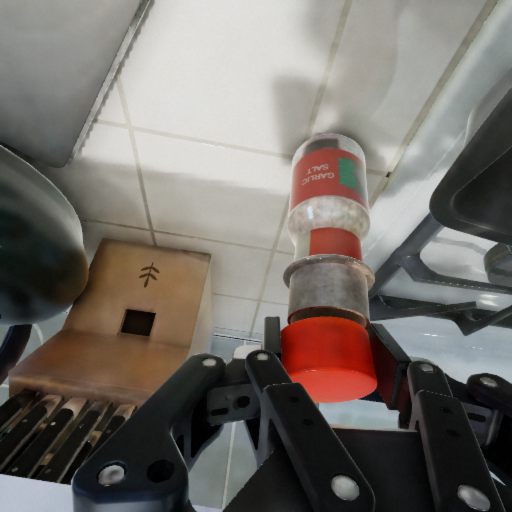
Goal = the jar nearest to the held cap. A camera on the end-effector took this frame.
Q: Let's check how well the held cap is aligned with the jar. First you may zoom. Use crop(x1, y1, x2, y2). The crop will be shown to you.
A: crop(210, 270, 390, 450)
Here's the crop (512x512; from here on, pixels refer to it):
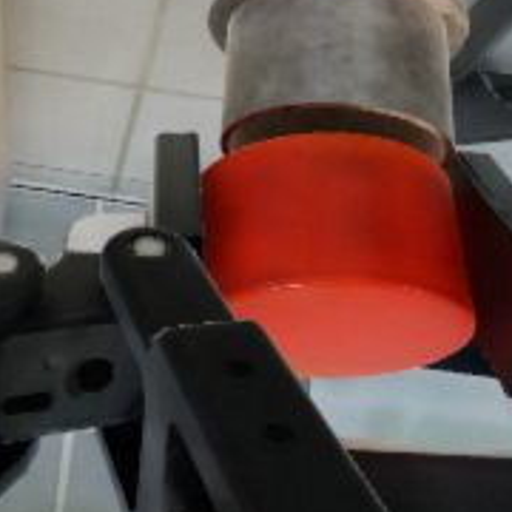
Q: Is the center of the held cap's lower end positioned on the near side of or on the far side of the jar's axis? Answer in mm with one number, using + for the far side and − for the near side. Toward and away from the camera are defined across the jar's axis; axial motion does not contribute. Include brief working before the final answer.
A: Leading end at (318, 195), jar at (334, 152)
Gap along the axis ≈ 4.7 mm
Pushed straight on, it lands at (319, 169)
Its miss has a component of 17.5 px to the far side
Scale that way ≈ 2.27 px/mm
Offset = 17.5 / 2.27 = 7.7 mm
Final answer: +7.7
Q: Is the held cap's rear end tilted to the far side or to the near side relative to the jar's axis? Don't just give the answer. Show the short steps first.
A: Leading end at (318, 195)
20 mm back along its center line: (329, 314)
If it were straight, that would be at (317, 318)
The difference has a component of 3.5 px to the near side
At about 1.59 px/mm, that's 3.5 / 1.59 = 2.2 mm
Its rear end leans asin(2.2 / 20) = 6° that way, so its leading end points to the far side
Final answer: Near side
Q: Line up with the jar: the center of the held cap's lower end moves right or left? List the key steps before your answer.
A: Leading end at (318, 195), jar at (334, 152)
Gap along the axis ≈ 4.7 mm
Pushed straight on, it lands at (319, 169)
Its miss has a component of 15.4 px left
Scale that way ≈ 6.1 px/mm
Offset = 15.4 / 6.1 = 2.5 mm
Final answer: Right
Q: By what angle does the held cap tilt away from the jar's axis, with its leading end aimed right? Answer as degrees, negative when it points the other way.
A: -5
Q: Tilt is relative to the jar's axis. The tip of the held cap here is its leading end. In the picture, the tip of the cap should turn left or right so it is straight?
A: right
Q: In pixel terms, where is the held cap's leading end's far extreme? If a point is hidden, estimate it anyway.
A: (320, 247)
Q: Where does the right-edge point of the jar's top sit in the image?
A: (455, 157)
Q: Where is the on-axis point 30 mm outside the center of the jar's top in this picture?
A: (334, 344)
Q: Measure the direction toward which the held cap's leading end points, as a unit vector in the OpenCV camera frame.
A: [0.04, -0.77, 0.64]
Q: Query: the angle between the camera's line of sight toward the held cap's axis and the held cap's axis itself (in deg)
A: 64 degrees
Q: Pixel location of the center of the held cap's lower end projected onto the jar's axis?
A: (334, 179)
